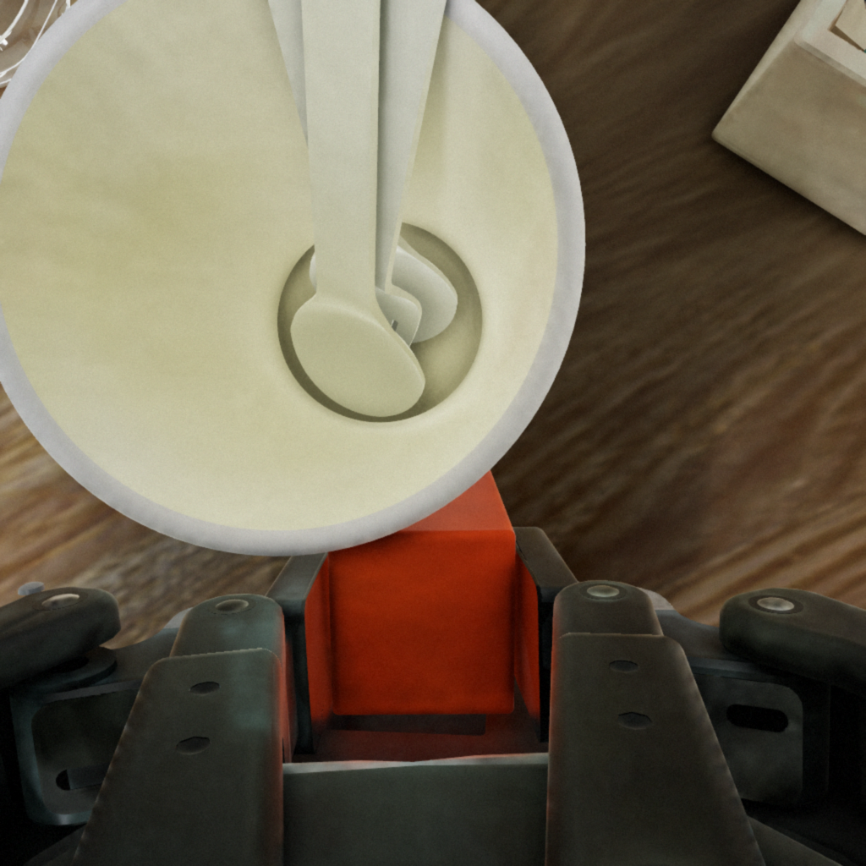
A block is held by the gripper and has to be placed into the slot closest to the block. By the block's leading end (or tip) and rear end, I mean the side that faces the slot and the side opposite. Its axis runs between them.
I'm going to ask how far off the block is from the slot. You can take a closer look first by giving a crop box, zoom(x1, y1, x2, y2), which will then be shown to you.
zoom(180, 446, 600, 866)
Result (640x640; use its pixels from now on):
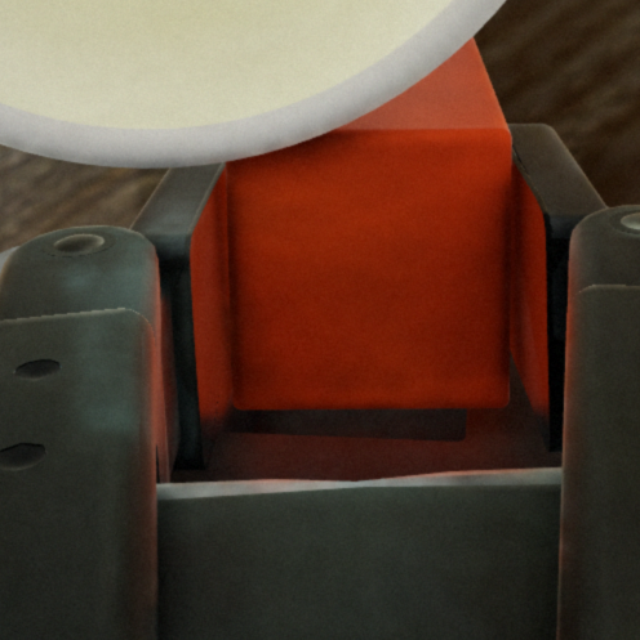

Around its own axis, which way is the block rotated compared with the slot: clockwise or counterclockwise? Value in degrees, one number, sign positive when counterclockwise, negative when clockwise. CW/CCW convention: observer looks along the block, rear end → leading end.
5

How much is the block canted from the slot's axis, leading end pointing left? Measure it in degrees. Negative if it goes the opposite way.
0

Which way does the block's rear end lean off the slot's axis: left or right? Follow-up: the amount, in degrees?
0°

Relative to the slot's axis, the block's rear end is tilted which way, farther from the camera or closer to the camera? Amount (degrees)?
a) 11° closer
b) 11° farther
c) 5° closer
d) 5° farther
c

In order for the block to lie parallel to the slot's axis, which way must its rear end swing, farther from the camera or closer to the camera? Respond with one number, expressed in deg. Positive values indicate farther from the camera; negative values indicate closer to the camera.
5

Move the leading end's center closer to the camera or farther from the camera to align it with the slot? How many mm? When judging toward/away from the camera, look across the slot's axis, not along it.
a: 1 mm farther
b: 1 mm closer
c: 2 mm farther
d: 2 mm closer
c

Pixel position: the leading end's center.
(373, 294)

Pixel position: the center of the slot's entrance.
(353, 330)

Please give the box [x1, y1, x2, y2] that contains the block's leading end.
[231, 214, 510, 414]

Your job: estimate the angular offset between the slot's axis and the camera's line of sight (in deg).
70°

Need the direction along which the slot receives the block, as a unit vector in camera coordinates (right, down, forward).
[0.00, 1.00, 0.07]

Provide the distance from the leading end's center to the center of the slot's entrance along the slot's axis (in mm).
5 mm

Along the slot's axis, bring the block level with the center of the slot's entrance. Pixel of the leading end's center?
(373, 336)
